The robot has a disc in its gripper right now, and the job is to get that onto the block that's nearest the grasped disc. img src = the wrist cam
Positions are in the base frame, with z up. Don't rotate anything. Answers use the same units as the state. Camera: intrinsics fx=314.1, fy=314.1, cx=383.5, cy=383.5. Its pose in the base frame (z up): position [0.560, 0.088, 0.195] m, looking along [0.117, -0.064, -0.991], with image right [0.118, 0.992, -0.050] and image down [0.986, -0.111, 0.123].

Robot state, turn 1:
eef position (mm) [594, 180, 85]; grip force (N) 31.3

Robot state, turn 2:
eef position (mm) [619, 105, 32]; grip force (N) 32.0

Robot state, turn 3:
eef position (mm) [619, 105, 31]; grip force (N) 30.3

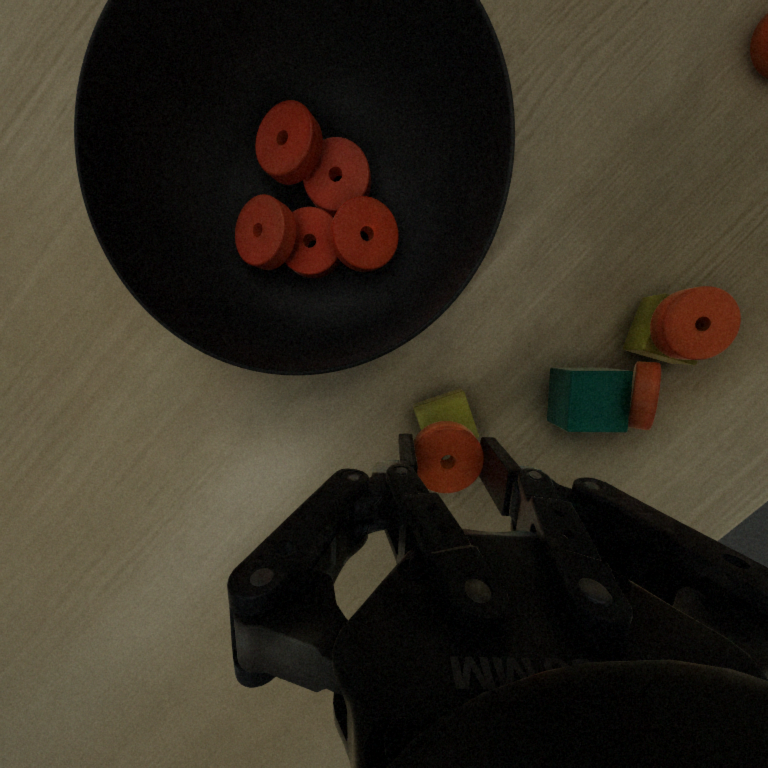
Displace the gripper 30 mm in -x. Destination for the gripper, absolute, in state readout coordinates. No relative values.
[589, 105, 31]
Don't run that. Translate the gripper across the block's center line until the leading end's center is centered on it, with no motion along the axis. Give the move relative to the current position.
[-11, 5, 0]
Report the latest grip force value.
30.3 N
